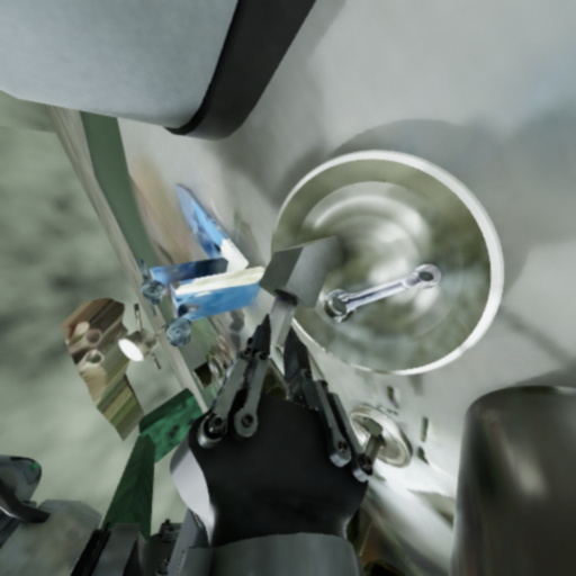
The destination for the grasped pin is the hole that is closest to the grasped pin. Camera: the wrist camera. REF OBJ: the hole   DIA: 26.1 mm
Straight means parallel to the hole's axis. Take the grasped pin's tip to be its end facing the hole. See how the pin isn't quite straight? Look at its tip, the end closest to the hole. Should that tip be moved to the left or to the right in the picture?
Right
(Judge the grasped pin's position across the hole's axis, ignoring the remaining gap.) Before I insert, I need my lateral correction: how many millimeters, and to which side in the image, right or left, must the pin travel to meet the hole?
3 mm, left
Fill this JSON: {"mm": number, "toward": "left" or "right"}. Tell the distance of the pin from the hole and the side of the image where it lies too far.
{"mm": 3, "toward": "right"}
